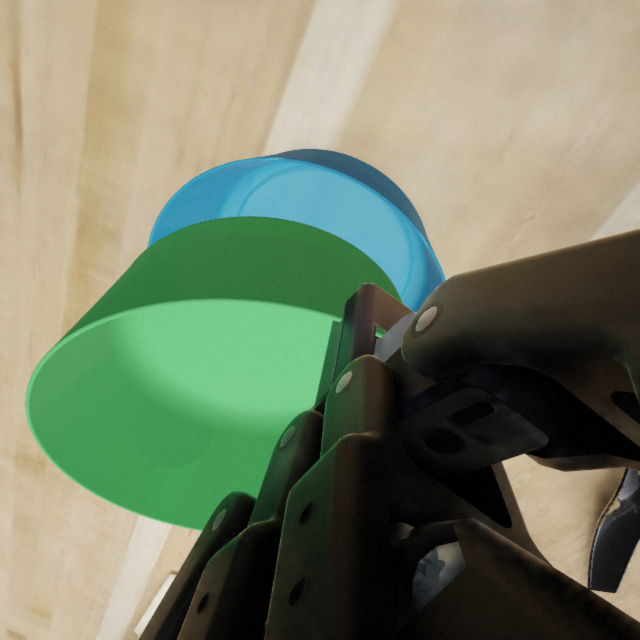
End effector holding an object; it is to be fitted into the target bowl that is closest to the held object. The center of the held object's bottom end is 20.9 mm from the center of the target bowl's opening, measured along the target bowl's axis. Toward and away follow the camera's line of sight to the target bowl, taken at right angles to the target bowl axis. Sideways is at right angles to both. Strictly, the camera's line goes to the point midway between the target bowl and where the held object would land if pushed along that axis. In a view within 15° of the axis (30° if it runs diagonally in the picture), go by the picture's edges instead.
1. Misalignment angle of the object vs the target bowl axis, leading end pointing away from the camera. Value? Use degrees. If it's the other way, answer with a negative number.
-4
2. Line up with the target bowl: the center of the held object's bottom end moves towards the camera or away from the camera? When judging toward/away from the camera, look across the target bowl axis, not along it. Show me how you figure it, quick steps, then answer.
Leading end at (264, 329), target bowl at (290, 312)
Gap along the axis ≈ 20.9 mm
Pushed straight in, it lands at (282, 297)
Its miss has a component of 9.3 px towards the camera
Scale that way ≈ 2.08 px/mm
Offset = 9.3 / 2.08 = 4.5 mm
Answer: away
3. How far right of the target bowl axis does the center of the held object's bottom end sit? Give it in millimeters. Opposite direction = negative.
-5.5
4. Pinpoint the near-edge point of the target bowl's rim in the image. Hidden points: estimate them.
(361, 185)
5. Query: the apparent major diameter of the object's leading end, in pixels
283
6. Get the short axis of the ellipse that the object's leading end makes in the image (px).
193
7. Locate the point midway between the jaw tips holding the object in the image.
(387, 324)
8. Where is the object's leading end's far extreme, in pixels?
(223, 401)
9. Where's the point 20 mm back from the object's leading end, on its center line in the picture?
(258, 374)
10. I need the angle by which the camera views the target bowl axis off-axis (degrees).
38
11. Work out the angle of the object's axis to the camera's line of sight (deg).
47
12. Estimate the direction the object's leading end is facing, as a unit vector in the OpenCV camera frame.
[0.02, -0.72, 0.69]
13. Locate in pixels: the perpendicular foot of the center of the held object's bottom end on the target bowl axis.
(273, 345)
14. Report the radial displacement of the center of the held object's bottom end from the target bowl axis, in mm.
7.1
